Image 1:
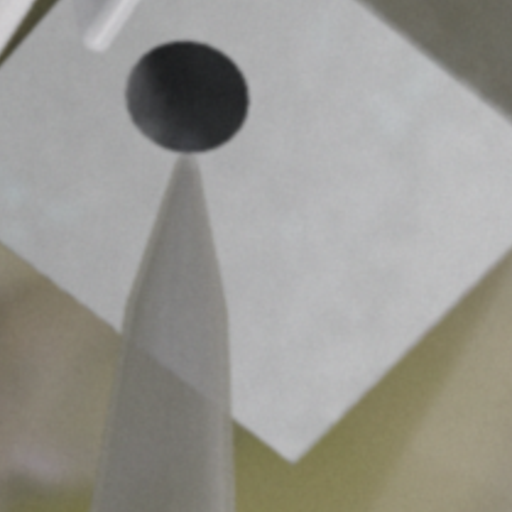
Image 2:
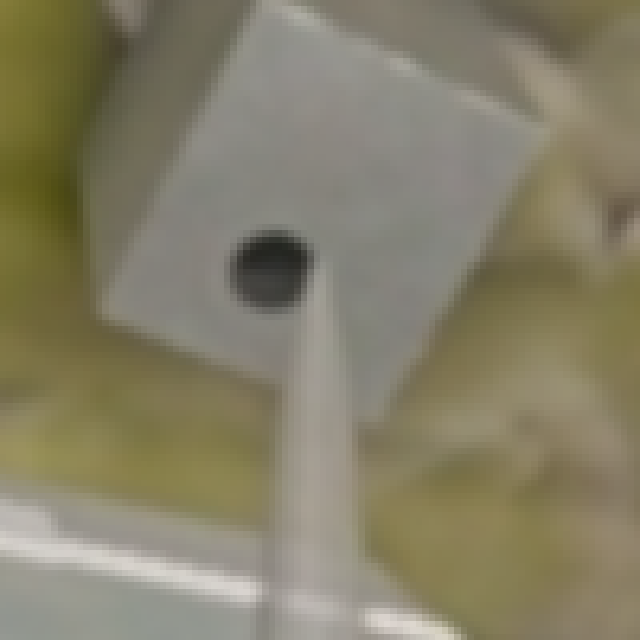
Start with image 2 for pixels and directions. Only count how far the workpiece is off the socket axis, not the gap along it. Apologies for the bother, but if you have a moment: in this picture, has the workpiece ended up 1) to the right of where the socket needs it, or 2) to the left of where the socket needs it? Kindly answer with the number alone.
1

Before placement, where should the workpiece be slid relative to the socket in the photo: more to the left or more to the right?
It should be slid more to the left.

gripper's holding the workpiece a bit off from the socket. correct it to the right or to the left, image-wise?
to the left

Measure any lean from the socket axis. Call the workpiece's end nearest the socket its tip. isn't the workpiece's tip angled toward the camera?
no

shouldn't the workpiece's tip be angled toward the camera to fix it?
yes

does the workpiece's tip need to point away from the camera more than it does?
no

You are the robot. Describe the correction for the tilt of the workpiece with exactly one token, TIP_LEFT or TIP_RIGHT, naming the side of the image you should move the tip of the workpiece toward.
TIP_LEFT

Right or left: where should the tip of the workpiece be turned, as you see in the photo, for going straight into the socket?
left
